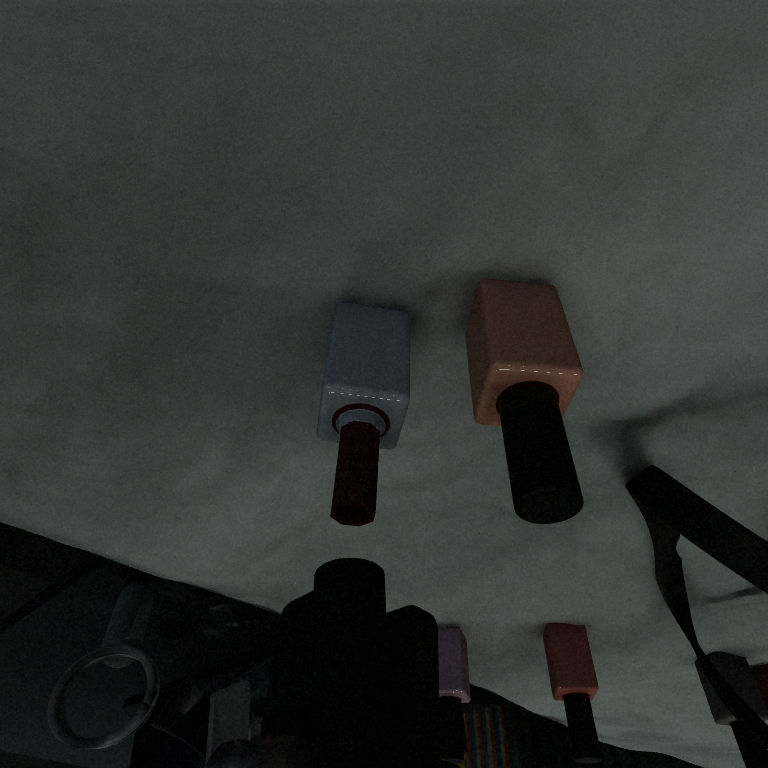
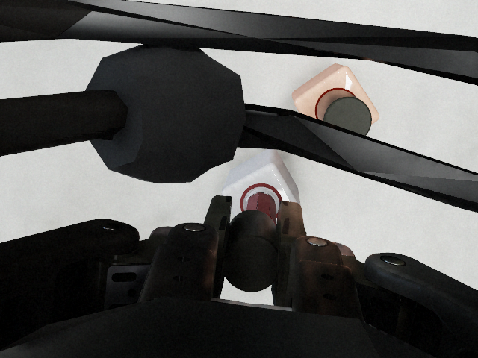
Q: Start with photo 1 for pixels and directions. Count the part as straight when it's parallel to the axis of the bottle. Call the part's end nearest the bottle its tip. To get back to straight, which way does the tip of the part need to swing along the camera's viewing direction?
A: Toward the camera
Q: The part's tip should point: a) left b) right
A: b
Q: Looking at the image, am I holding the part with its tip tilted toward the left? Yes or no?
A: Yes
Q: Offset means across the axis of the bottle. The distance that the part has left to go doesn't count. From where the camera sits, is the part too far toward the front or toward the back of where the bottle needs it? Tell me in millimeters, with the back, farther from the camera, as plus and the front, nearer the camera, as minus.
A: -4 mm
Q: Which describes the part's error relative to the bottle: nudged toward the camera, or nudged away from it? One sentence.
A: It's nudged toward the camera.
